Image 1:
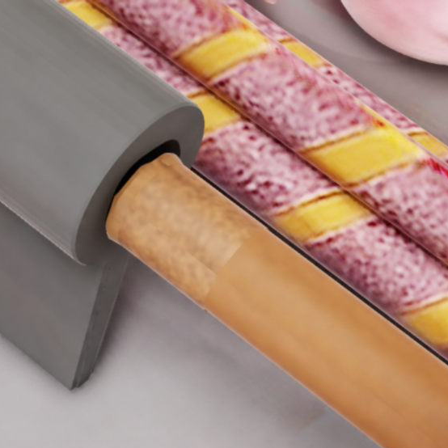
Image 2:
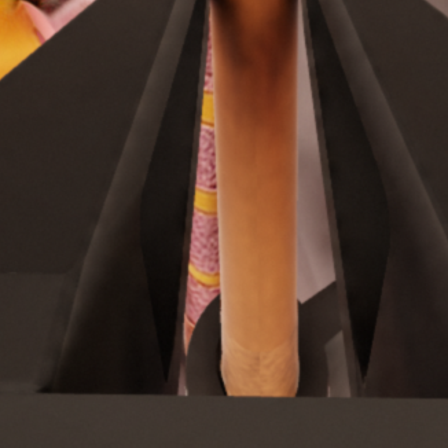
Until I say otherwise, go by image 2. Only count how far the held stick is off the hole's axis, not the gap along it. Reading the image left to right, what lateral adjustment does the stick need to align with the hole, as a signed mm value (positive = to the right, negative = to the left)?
-1 mm
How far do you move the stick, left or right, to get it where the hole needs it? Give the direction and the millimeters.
1 mm left
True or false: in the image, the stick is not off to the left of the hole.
True
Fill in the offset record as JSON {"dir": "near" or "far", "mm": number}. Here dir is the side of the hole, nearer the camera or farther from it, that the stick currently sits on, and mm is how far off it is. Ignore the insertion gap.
{"dir": "near", "mm": 2}
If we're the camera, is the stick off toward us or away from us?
toward us
